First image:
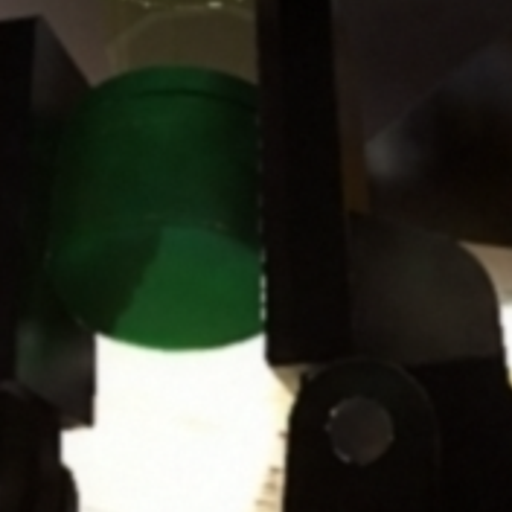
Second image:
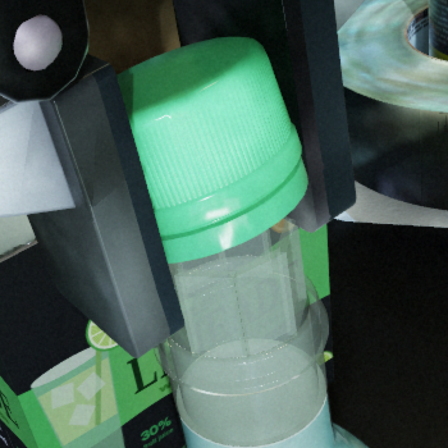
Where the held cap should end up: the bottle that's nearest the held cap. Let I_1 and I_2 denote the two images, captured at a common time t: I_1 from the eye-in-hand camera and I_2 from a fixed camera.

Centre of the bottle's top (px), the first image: (201,56)
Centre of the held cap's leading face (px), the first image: (181,143)
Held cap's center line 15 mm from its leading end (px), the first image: (173,262)
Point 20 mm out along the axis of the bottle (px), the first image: (213,233)
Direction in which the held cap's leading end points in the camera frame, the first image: [0.05, -0.75, 0.65]
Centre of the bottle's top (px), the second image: (220,232)
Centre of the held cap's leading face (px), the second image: (211,210)
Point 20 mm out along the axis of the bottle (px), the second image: (197,103)
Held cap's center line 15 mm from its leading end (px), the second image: (169,104)
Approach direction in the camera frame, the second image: [0.23, 0.79, 0.57]
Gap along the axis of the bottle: 7.6 mm
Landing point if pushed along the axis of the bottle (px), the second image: (220,257)
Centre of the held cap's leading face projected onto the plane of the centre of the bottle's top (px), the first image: (178,80)
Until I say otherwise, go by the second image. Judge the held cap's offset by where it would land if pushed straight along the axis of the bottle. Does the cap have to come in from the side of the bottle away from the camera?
No
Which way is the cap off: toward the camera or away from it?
Toward the camera, 5.6 mm.
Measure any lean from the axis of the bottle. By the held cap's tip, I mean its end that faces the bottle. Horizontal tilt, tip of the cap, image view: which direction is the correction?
Left
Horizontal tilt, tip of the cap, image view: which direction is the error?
Right
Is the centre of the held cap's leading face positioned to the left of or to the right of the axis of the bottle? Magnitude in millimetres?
Left, 0.6 mm
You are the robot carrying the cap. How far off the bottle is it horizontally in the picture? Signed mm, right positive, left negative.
-0.6 mm
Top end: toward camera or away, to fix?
toward
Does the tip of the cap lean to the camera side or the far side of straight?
It leans to the camera side, by 10°.
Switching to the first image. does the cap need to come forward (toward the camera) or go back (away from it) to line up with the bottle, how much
forward, 5.0 mm
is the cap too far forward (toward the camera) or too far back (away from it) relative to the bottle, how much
too far back, 5.0 mm
